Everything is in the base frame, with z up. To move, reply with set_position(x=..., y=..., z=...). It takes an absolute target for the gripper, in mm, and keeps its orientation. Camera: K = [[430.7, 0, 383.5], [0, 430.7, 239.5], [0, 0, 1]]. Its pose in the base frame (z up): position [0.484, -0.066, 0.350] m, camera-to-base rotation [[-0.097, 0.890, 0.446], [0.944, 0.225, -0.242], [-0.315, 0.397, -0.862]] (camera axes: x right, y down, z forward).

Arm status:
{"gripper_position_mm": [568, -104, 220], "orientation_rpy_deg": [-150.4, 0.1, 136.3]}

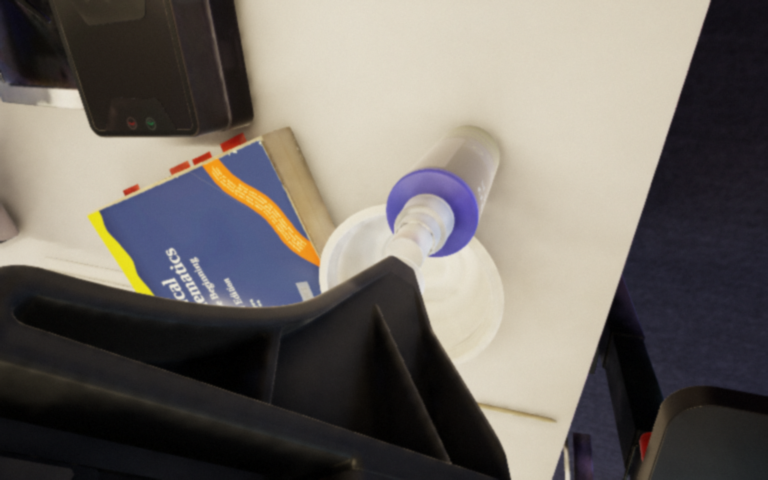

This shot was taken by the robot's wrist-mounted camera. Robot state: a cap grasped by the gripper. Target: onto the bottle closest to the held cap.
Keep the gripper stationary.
set_position(x=568, y=-104, z=220)
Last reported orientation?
[-150.4, 0.1, 136.3]
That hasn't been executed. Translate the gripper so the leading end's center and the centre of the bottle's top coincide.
set_position(x=569, y=-107, z=198)
